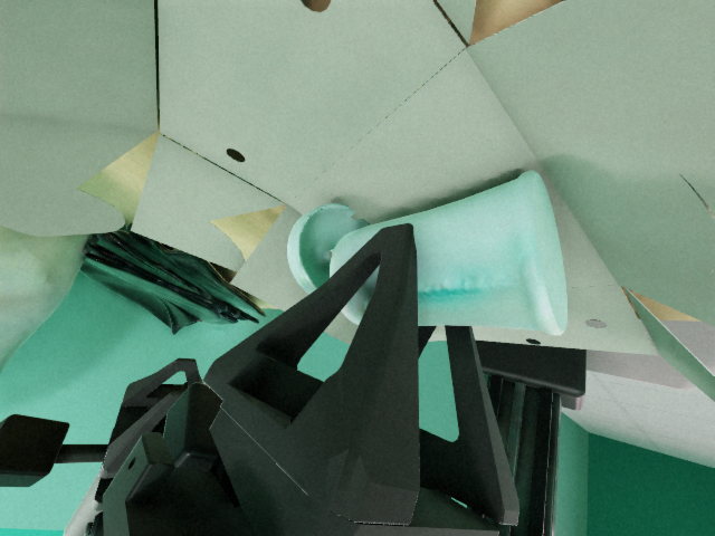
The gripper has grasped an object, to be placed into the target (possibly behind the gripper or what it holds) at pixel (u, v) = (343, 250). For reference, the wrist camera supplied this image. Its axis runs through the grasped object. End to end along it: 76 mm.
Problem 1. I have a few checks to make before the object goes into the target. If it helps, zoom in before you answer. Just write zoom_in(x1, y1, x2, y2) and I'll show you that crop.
zoom_in(190, 70, 610, 490)
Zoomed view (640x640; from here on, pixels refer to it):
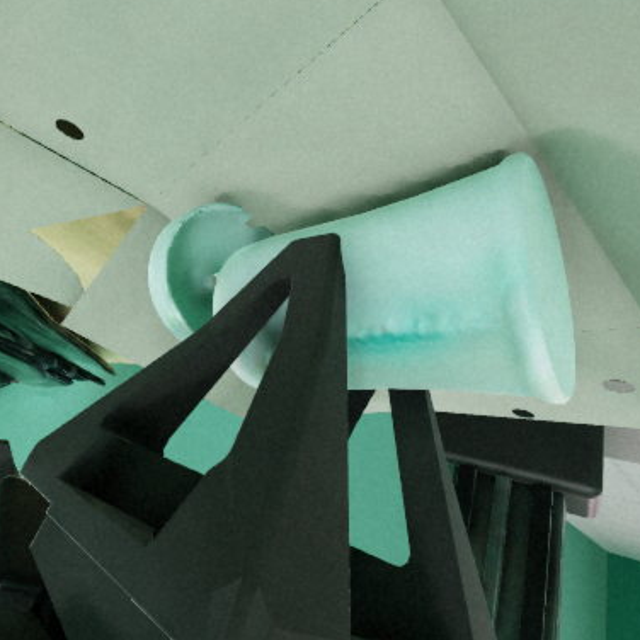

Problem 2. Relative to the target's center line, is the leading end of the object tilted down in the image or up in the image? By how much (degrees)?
Up, 2°

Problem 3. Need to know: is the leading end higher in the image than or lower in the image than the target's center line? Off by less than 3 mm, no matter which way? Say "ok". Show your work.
Leading end at [267, 315], target at [234, 275]
Gap along the axis ≈ 9.8 mm
Pushed straight in, it lands at [250, 318]
Its miss has a component of 46.2 px down in the image
Scale that way ≈ 2.93 px/mm
Offset = 46.2 / 2.93 = 15.8 mm
Answer: Lower

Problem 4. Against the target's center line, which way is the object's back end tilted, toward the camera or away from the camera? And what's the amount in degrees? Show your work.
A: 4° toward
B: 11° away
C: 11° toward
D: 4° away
Leading end at [267, 315]
50 mm back along its center line: [421, 293]
If it were straight, that would be at [400, 293]
The difference has a component of 24.5 px away from the camera
At about 2.49 px/mm, that's 24.5 / 2.49 = 9.8 mm
Its back end leans asin(9.8 / 50) = 11° that way, so its leading end points toward the camera
Answer: B

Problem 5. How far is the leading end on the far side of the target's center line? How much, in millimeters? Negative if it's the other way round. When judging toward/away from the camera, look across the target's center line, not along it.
2.0
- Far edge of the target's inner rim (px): [286, 264]
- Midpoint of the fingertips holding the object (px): [359, 290]
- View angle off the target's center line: 35°
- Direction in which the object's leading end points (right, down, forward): [-0.73, 0.13, 0.67]
